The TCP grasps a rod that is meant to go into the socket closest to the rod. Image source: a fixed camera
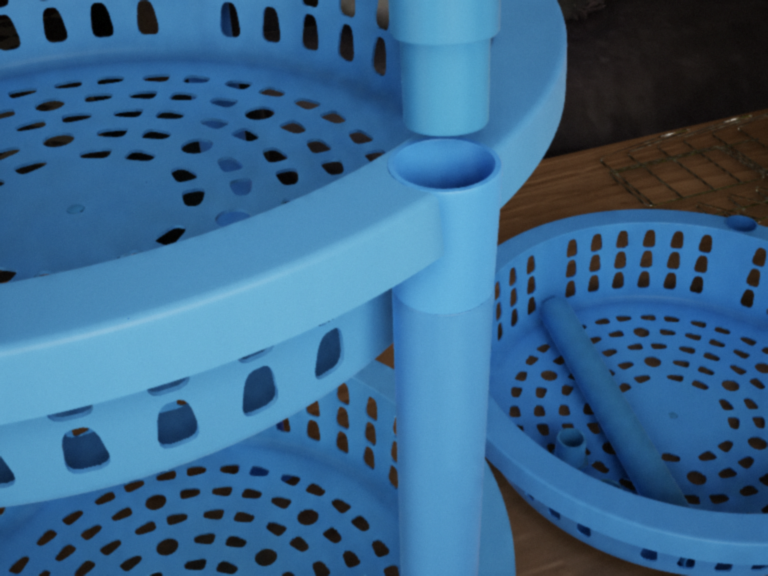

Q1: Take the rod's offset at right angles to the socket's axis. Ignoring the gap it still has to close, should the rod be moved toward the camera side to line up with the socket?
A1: Yes
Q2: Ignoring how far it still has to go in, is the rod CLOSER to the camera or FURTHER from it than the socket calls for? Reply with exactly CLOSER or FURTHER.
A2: FURTHER
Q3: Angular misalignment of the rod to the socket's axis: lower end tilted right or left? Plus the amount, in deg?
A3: Right, 1°
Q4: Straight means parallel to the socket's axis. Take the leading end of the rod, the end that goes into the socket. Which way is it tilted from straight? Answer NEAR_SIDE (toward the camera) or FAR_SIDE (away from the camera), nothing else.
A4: NEAR_SIDE
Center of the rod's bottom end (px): [446, 122]
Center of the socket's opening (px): [444, 162]
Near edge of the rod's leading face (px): [445, 137]
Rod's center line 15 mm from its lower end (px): [445, 48]
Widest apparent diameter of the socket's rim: 100 px
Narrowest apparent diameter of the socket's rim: 49 px
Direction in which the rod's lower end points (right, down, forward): [0.04, 0.88, 0.48]
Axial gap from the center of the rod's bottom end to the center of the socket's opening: 0.3 cm
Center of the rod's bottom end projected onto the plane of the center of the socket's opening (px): [445, 137]
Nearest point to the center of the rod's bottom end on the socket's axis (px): [444, 147]
